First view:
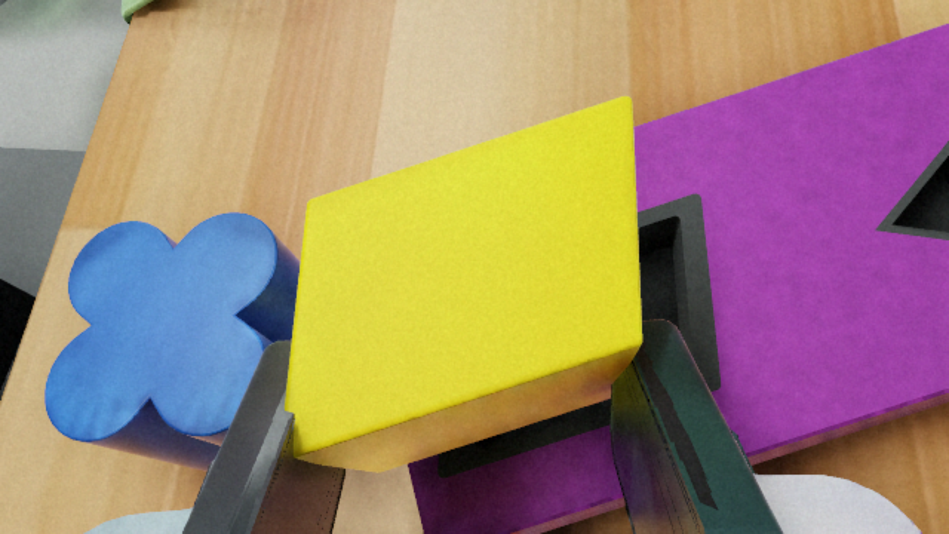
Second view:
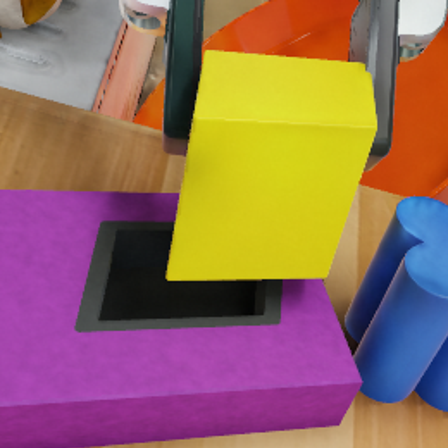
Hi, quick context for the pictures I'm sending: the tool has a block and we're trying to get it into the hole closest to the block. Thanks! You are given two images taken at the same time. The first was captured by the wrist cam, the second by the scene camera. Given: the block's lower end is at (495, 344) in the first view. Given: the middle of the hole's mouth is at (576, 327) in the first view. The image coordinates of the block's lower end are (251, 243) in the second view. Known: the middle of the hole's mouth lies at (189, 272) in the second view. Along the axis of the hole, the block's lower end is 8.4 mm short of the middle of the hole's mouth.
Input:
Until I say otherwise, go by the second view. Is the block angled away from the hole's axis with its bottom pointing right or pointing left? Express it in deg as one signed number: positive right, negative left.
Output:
3
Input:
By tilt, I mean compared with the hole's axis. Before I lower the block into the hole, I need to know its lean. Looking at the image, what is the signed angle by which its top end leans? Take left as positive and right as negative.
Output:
3°
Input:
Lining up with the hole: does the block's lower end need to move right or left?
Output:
left
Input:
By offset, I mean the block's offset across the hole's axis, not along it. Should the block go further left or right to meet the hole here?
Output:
left
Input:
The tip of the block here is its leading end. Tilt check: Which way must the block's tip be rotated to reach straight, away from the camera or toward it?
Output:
The tip must be rotated 6° away from the camera.
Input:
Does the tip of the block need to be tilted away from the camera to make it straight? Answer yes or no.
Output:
yes
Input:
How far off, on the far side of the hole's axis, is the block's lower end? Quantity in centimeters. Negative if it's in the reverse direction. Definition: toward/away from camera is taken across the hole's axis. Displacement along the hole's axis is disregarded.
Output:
0.70
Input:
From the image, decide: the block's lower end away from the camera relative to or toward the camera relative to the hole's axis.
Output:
away
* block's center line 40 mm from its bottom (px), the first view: (463, 271)
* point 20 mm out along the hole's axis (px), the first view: (574, 283)
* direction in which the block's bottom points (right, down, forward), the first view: [0.12, 0.30, 0.95]
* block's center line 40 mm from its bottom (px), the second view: (290, 88)
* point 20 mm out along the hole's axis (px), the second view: (205, 209)
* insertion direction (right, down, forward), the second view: [-0.26, 0.58, 0.77]
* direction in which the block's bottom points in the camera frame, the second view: [-0.23, 0.67, 0.71]
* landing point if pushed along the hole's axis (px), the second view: (243, 267)
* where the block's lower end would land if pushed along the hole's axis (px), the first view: (501, 359)
